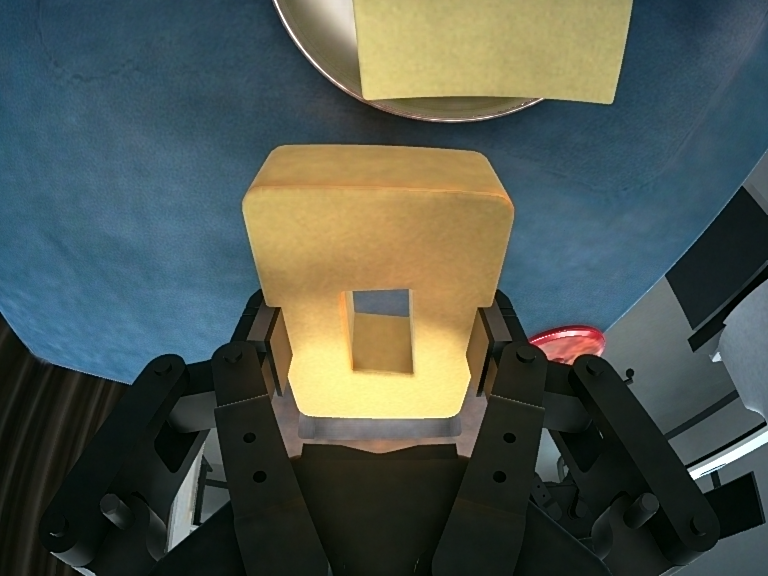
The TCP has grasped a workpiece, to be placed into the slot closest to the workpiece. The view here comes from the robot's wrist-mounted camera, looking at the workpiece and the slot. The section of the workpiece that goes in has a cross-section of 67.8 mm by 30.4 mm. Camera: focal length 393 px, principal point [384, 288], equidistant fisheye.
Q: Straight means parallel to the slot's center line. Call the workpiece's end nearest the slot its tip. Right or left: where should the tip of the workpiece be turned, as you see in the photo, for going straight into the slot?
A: right

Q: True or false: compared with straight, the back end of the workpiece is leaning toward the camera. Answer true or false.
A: false

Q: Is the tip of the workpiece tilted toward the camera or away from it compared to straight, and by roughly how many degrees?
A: Toward the camera, 7°

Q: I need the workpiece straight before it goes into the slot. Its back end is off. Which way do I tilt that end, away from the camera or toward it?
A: Toward the camera.

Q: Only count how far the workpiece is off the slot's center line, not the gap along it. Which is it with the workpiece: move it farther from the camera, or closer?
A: Move it closer to the camera, 5 mm.

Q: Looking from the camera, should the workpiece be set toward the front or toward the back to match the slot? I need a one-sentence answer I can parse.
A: It should be set toward the front.
